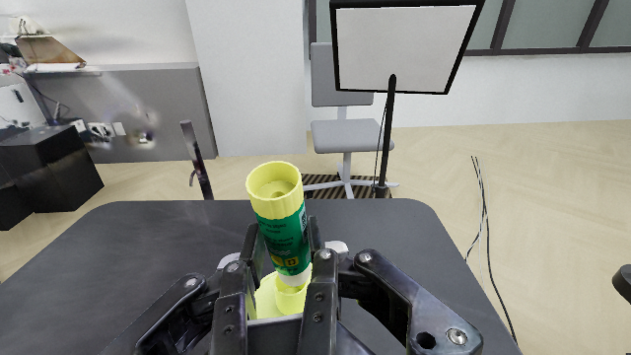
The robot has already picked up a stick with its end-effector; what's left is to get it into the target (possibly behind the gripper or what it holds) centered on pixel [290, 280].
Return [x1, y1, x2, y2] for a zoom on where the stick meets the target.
[180, 120, 400, 340]
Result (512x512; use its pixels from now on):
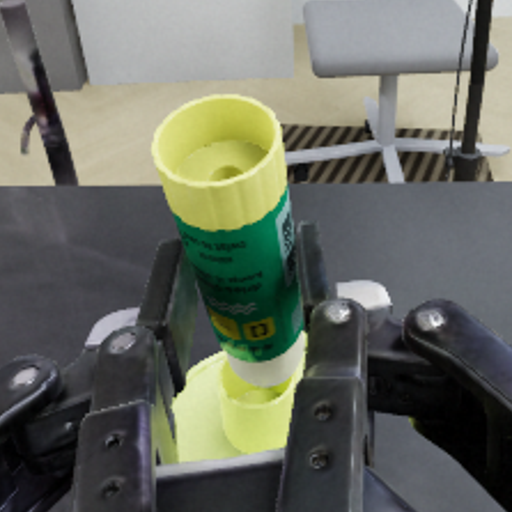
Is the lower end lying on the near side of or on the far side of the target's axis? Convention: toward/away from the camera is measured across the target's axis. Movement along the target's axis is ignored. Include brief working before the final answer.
Lower end at [267, 353], target at [257, 372]
Gap along the axis ≈ 20.1 mm
Pushed straight in, it lands at [270, 390]
Its miss has a component of 18.7 px to the near side
Scale that way ≈ 2.24 px/mm
Offset = 18.7 / 2.24 = 8.3 mm
Answer: near side
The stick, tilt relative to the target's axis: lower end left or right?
right
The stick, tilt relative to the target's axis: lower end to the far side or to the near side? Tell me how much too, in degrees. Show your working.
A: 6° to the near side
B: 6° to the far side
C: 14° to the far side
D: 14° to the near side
If it were straight, the stick would be seen about 40° from end-on
It's seen about 26° from end-on
Its tail end leans 40 - 26 = 14° to the near side, so its lower end points to the far side
Answer: C
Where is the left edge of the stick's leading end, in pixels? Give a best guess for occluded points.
[232, 358]
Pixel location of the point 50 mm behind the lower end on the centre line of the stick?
[249, 276]
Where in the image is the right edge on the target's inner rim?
[293, 368]
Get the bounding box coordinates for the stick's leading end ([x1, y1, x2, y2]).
[232, 321, 301, 387]
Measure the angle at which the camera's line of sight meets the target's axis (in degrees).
39°
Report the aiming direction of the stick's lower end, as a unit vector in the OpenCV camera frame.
[0.05, 0.71, 0.71]
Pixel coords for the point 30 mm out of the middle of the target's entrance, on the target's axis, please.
[252, 317]
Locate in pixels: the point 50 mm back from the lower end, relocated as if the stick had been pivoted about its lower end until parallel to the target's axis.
[258, 244]
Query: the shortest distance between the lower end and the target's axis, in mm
9.4 mm
